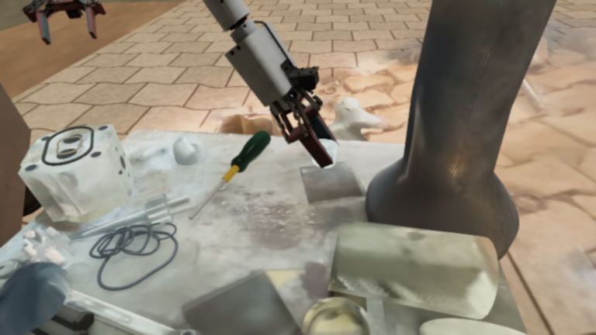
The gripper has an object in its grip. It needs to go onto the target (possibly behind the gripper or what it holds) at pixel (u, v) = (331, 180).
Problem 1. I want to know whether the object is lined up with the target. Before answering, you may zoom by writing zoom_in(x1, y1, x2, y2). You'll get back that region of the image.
zoom_in(260, 90, 390, 220)
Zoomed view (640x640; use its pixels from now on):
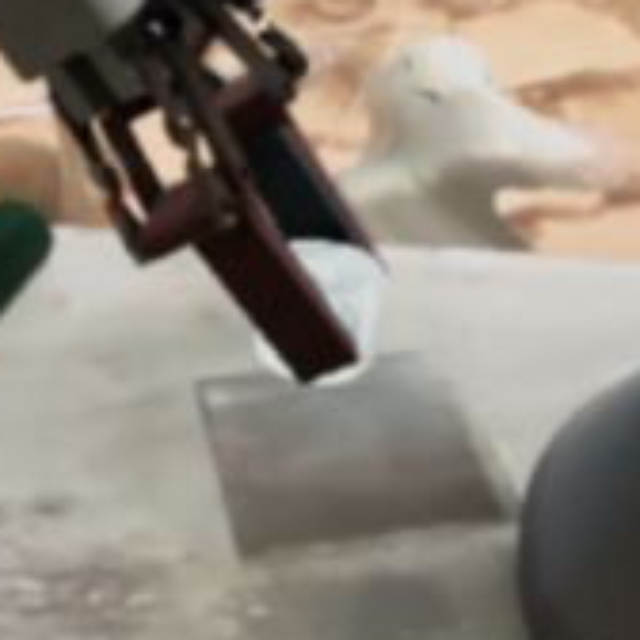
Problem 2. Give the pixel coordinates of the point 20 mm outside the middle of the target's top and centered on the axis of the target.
(353, 393)
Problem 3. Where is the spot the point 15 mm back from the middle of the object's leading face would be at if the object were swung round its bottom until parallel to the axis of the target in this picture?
(316, 306)
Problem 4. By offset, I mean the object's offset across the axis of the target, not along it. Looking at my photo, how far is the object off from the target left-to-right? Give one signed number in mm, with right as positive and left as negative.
-12 mm
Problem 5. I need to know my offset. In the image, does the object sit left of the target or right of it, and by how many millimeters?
Left of it, 12 mm
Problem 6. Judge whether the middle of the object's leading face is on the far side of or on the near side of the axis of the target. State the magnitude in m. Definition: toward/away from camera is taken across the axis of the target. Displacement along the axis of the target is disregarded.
Far side, 0.037 m
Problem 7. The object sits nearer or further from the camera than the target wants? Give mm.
Further, 37 mm.
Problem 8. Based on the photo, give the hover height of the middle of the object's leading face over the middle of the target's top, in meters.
0.010 m
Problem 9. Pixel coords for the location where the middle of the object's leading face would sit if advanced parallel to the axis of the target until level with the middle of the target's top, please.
(314, 370)
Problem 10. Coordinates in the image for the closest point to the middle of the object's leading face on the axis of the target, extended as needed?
(352, 421)
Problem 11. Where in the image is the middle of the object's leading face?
(315, 346)
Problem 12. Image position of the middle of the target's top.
(351, 446)
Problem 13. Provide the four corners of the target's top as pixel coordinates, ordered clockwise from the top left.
(190, 377), (446, 345), (534, 525), (240, 565)
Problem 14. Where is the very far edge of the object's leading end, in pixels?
(317, 311)
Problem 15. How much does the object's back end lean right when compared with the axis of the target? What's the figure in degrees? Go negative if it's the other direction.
3.7
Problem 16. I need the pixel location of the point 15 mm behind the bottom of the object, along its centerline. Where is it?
(319, 307)
